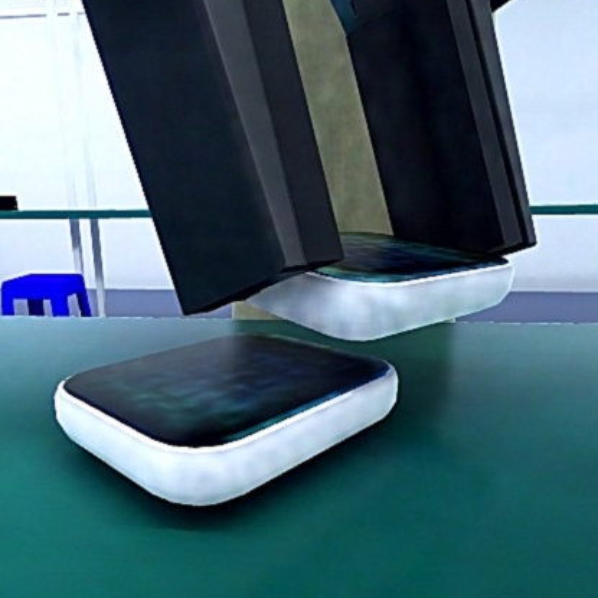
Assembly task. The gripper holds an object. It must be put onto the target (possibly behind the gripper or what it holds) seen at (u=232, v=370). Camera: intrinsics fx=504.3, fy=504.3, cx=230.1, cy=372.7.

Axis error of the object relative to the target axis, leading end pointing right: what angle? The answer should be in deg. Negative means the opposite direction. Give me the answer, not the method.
-5
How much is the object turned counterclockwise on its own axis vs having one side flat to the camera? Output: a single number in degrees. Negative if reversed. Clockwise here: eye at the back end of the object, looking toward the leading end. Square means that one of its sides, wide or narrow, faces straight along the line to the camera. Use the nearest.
-36
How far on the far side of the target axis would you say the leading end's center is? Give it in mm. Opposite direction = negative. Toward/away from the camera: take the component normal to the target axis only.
+19.9
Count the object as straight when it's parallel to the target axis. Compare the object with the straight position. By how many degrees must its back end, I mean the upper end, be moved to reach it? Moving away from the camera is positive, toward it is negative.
+4°
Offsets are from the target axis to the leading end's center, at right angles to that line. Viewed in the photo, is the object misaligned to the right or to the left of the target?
Right
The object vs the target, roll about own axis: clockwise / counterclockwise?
clockwise
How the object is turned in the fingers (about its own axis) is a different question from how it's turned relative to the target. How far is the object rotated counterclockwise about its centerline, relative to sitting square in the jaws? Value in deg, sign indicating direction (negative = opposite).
0
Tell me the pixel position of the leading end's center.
(356,307)
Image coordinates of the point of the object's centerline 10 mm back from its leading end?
(365,253)
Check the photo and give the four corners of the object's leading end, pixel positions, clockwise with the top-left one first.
(217,300), (359,279), (490,314), (351,354)
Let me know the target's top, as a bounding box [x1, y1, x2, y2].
[56, 329, 392, 449]
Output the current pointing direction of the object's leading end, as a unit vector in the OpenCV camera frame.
[-0.06, 0.92, 0.40]
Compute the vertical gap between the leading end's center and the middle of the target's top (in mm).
6.2
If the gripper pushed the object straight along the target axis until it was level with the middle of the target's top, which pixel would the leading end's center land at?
(354,340)
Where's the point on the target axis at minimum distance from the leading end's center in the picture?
(232,331)
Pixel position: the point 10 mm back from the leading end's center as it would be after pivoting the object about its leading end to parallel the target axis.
(360,252)
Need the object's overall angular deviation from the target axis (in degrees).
6
